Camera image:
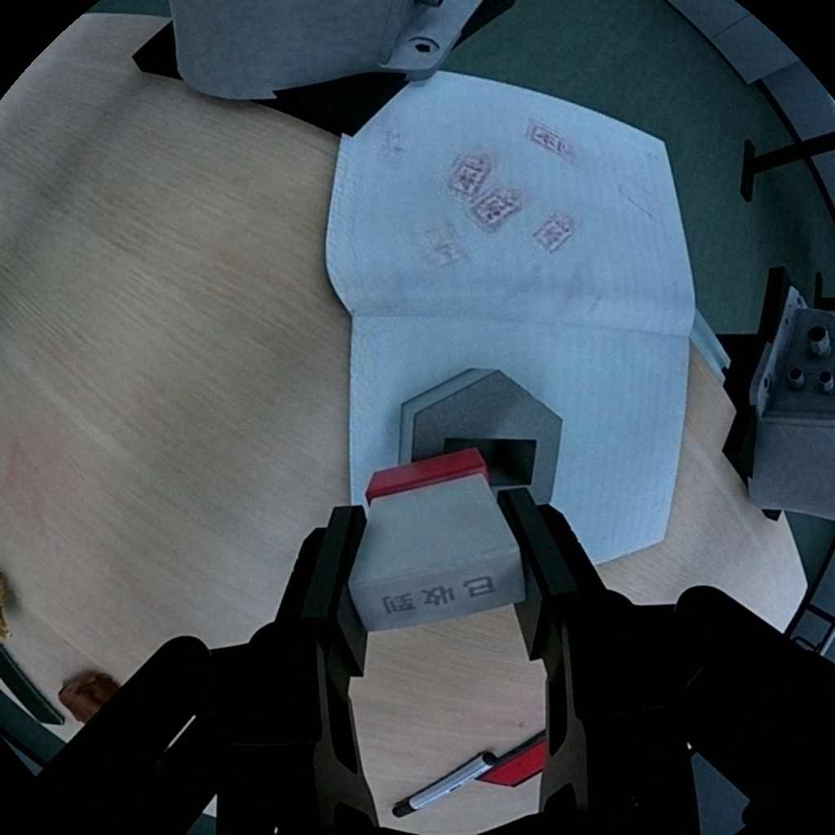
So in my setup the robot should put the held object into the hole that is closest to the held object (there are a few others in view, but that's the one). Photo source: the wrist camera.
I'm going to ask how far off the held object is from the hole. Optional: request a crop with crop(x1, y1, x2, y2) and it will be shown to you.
crop(250, 300, 640, 690)
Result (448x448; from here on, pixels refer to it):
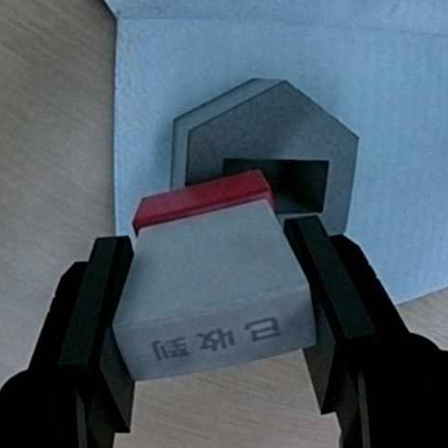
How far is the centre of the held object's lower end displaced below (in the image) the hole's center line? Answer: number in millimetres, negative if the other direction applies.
4.6
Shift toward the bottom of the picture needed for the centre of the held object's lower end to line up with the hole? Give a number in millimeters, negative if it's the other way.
-4.6
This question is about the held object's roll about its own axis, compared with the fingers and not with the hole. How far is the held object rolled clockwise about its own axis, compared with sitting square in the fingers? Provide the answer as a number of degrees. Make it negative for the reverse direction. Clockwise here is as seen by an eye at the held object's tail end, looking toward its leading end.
-8
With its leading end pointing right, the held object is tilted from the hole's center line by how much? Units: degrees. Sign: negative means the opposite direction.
11
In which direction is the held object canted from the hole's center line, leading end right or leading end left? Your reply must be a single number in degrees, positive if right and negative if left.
11
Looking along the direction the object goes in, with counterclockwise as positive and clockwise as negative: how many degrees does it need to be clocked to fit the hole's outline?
-18°
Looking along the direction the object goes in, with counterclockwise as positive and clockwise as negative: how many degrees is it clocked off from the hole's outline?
18°
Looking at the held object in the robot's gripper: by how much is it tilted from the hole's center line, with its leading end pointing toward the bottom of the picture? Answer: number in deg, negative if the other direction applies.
-1
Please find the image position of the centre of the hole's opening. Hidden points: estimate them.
[276, 187]
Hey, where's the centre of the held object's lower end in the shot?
[206, 210]
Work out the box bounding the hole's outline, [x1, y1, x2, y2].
[218, 158, 329, 215]
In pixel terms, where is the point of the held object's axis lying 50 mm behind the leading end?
[212, 295]
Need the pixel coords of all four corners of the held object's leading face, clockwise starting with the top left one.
[140, 197], [259, 168], [271, 222], [156, 249]
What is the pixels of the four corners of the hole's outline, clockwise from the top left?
[223, 158], [329, 160], [322, 212], [218, 215]
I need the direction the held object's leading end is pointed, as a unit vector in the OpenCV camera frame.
[0.01, -0.17, 0.99]
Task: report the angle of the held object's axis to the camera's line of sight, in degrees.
20°
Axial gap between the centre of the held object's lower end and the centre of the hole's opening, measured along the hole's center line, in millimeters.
5.1 mm
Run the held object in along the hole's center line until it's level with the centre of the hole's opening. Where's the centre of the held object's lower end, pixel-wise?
[203, 205]
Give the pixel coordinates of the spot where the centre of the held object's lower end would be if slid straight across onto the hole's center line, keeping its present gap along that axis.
[282, 191]
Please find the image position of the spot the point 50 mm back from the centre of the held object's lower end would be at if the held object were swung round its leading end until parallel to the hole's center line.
[259, 287]
